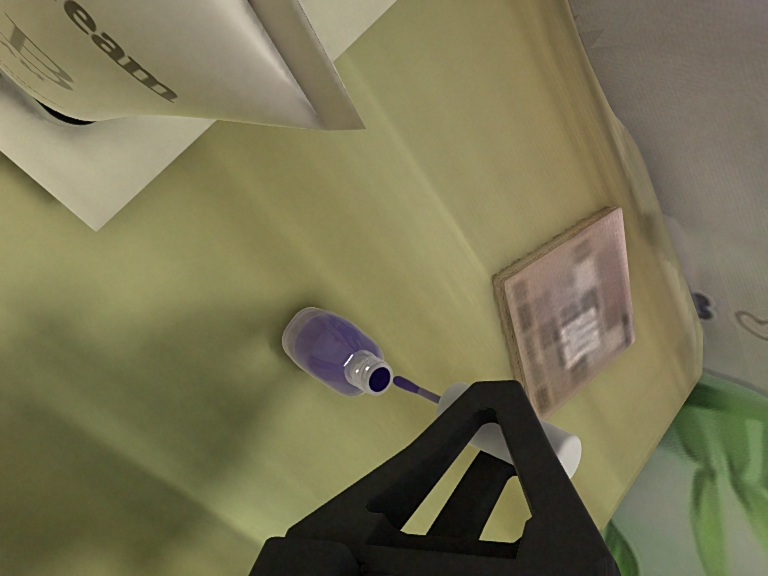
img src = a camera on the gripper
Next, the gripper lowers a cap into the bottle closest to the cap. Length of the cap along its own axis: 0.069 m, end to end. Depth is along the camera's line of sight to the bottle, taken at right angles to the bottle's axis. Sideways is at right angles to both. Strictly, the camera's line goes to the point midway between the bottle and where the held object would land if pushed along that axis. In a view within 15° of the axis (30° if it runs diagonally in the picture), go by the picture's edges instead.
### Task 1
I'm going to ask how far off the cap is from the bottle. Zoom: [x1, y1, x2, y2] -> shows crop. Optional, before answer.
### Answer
[360, 330, 460, 430]
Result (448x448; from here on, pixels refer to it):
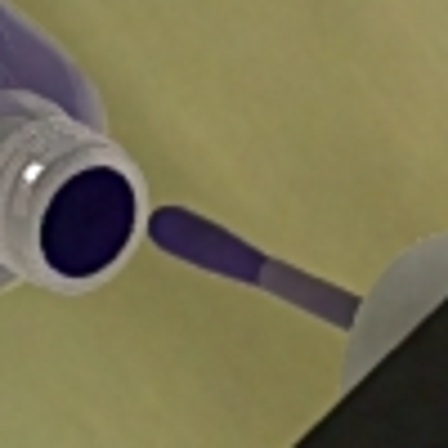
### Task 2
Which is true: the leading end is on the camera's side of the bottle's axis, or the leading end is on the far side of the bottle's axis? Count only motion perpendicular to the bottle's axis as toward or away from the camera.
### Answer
Far side
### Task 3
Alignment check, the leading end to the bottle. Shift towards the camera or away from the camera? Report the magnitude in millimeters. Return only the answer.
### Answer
Towards, 6 mm
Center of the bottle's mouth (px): (89, 222)
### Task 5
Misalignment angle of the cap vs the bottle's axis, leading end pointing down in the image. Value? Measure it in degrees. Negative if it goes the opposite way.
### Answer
4
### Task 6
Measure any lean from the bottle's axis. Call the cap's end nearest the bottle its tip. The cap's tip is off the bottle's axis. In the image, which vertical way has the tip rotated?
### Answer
Down
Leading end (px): (159, 222)
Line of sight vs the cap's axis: 48 deg
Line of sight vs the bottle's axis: 41 deg
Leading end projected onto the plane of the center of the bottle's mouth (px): (157, 221)
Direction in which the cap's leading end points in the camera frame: [-0.66, -0.20, 0.72]
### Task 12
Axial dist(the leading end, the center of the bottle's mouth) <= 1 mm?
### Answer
Yes
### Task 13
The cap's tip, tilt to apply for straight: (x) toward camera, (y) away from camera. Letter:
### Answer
y
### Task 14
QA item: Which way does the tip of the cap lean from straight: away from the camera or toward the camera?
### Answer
The tip leans 6° toward the camera.
